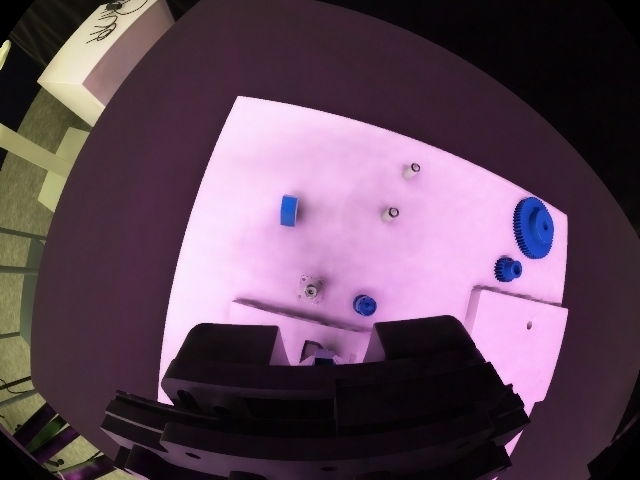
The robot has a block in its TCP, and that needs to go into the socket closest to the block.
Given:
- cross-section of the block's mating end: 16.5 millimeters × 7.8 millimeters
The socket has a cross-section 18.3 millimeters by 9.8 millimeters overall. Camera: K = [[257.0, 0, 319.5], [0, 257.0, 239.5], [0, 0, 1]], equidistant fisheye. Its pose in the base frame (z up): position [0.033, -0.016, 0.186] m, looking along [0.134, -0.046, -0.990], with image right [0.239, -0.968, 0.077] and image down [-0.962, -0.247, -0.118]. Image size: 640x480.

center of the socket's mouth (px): (311, 357)
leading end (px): (323, 360)
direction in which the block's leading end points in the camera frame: [-0.01, 0.12, 0.99]
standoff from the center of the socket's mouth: 1.5 mm
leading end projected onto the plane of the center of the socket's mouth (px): (322, 359)
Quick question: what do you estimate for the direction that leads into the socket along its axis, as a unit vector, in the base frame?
[0.00, 0.00, -1.00]
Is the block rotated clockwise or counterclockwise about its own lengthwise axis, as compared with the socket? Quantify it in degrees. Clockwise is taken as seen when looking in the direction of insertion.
9 degrees counterclockwise
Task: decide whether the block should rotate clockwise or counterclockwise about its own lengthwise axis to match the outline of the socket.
clockwise
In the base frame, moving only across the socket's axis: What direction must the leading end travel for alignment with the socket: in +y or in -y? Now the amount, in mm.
7.9 mm +y
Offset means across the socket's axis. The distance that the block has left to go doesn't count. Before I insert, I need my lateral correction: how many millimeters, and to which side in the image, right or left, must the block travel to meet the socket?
7.2 mm, left
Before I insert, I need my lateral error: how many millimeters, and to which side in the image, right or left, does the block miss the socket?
7.2 mm, right
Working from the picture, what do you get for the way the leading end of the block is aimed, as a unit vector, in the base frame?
[0.01, -0.07, -1.00]
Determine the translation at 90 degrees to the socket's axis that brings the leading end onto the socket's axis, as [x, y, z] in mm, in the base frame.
[-0.1, 7.9, 0.0]
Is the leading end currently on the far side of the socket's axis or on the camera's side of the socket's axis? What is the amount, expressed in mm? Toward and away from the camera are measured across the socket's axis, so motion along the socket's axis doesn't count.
3.2 mm to the far side
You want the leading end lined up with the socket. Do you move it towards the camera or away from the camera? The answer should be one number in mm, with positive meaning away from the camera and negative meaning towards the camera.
-3.2
